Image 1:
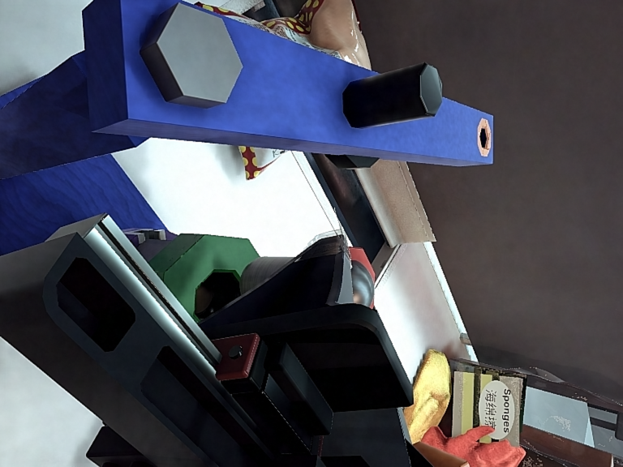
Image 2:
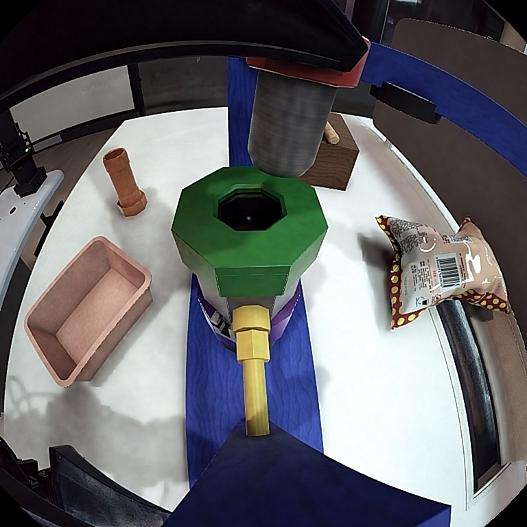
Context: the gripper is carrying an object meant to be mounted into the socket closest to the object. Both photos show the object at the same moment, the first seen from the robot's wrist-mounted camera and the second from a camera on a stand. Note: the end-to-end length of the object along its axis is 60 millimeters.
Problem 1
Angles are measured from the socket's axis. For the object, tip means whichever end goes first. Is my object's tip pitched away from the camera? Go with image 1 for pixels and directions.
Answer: No.
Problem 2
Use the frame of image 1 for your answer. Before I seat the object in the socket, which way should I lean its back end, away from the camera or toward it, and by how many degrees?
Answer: Toward the camera, by 2.4 degrees.
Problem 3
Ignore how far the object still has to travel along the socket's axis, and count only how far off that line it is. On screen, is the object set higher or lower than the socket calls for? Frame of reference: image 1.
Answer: higher
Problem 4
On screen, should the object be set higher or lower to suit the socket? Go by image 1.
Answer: lower
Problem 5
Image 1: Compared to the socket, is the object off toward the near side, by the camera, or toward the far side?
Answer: Toward the far side, 3.1 mm.
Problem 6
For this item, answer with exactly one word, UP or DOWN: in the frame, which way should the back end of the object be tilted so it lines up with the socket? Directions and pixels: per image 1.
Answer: DOWN
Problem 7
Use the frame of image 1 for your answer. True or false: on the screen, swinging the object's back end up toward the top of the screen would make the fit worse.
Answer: True
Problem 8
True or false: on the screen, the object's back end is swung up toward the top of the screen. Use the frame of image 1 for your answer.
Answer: True
